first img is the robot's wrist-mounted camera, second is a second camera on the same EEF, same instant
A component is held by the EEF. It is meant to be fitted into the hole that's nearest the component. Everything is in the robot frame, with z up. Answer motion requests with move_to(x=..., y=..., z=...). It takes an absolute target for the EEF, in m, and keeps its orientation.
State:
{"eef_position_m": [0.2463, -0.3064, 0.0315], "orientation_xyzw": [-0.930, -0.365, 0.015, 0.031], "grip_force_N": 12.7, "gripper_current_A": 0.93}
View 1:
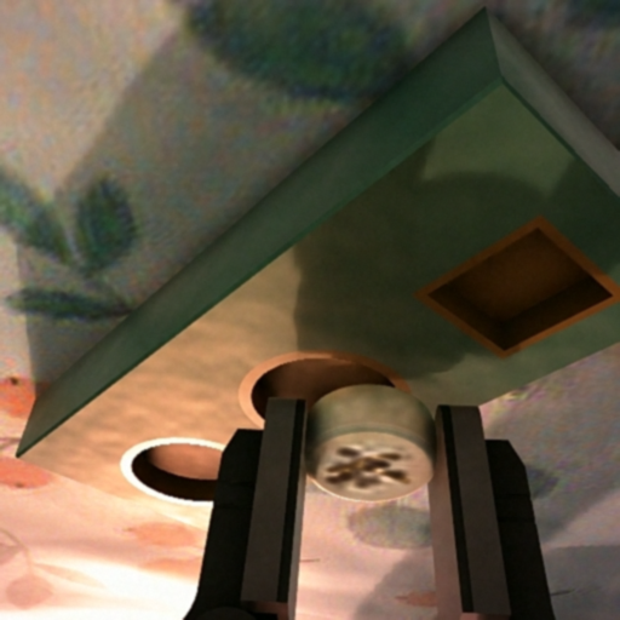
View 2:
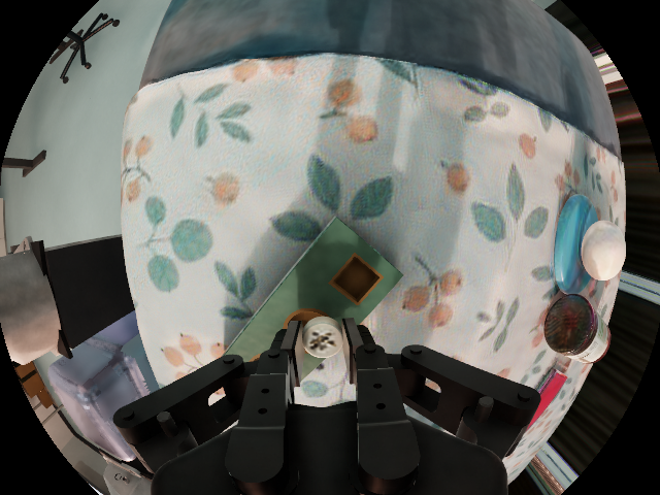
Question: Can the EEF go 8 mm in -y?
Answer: move_to(x=0.2463, y=-0.3144, z=0.0315)
